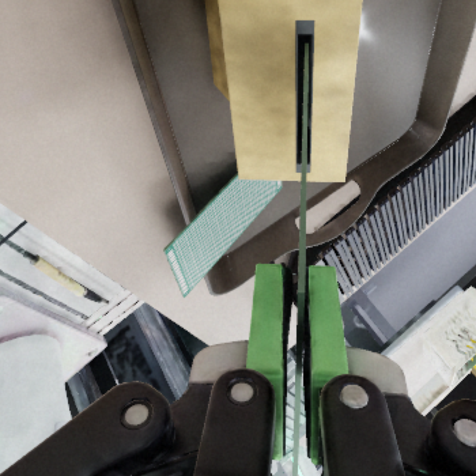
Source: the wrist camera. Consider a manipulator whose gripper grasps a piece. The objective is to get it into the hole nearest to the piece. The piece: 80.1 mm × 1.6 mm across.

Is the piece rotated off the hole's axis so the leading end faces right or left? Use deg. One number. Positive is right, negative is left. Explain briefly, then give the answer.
Leading end at (304,123)
50 mm back along its center line: (302,203)
If it were straight, that would be at (304,224)
The difference has a component of 2.1 px left
At about 2.72 px/mm, that's 2.1 / 2.72 = 0.8 mm
Its back end leans asin(0.8 / 50) = 1° that way, so its leading end points right
Final answer: 1
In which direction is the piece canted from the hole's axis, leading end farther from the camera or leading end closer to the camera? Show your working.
Leading end at (304,123)
50 mm back along its center line: (302,203)
If it were straight, that would be at (304,224)
The difference has a component of 17.5 px closer to the camera
At about 1.51 px/mm, that's 17.5 / 1.51 = 11.6 mm
Its back end leans asin(11.6 / 50) = 13° that way, so its leading end points farther from the camera
Final answer: farther
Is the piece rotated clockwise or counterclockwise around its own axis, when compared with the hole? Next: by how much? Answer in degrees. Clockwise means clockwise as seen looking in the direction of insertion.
clockwise, 1°
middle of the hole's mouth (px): (304,106)
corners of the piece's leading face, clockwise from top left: (304,43), (308,43), (303,192), (300,192)
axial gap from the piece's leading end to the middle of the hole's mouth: 9.5 mm
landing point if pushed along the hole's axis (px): (304,107)
